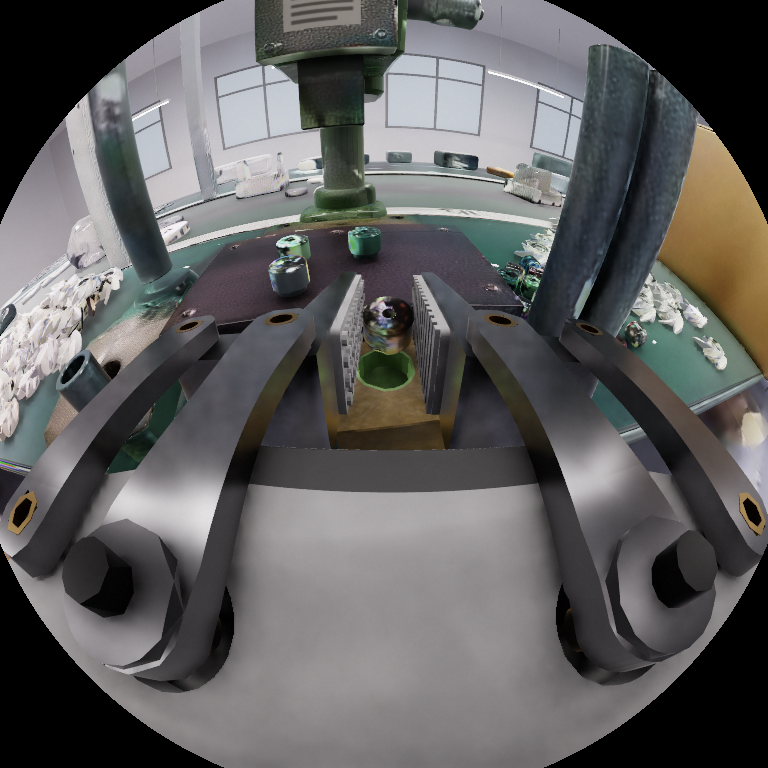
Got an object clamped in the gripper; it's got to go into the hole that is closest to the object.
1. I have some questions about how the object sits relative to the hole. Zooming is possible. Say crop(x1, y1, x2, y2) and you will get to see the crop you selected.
crop(300, 280, 440, 420)
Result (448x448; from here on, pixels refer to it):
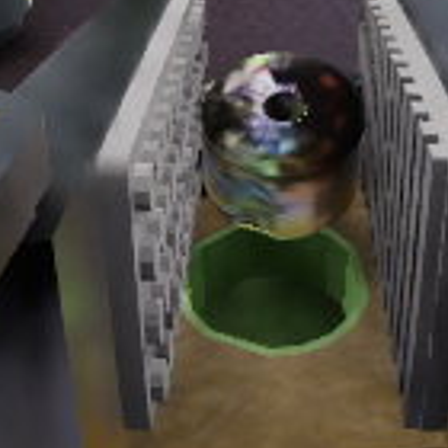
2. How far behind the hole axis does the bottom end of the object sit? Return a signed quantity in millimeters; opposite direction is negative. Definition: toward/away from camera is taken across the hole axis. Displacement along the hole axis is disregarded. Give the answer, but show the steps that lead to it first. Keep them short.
Bottom at (281, 196), hole at (273, 280)
Gap along the axis ≈ 4.2 mm
Pushed straight in, it lands at (281, 220)
Its miss has a component of 59.8 px away from the viewer
Scale that way ≈ 5.67 px/mm
Offset = 59.8 / 5.67 = 10.5 mm
Answer: 10.5
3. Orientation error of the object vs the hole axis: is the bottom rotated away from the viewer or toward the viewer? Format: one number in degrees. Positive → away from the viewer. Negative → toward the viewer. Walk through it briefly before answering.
If it were straight, the object would be seen about 49° from end-on
It's seen about 37° from end-on
Its tail end leans 49 - 37 = 12° toward the viewer, so its bottom points away from the viewer
Answer: 12
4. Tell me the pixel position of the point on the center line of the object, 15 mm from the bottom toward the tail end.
(283, 116)
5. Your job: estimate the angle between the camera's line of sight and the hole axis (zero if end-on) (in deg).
43°
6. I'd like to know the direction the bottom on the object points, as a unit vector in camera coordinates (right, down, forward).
[0.00, 0.47, 0.88]
